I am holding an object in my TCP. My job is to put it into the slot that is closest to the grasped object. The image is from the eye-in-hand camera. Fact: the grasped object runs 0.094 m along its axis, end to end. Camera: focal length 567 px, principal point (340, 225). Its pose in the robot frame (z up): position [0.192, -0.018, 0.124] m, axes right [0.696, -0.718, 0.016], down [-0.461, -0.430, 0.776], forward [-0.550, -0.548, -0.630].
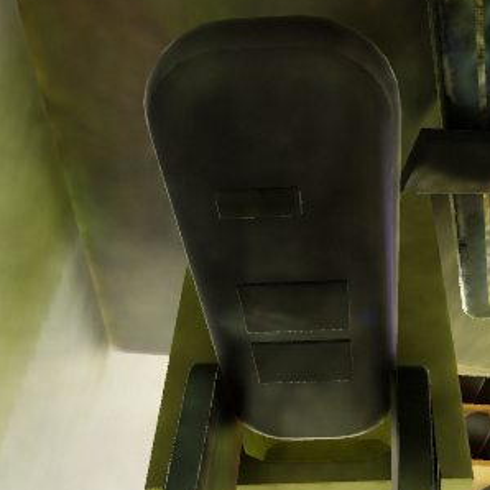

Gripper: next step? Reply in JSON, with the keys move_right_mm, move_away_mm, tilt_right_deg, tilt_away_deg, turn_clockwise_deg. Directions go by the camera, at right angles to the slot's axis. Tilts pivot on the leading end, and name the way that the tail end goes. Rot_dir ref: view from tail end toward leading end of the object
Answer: {"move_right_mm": 0.3, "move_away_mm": -0.1, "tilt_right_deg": -3, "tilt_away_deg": -11, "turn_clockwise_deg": 0}
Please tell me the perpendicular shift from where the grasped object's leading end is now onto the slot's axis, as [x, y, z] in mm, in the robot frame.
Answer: [0.2, -0.2, 0.0]
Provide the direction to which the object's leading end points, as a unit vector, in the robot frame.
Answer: [-0.67, -0.72, 0.20]
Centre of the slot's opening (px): (319, 428)
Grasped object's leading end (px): (317, 423)
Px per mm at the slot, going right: 4.2
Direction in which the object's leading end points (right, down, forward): [0.05, 0.77, 0.63]
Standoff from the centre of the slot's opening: 4 mm
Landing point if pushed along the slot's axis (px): (318, 428)
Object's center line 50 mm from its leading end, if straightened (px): (292, 314)
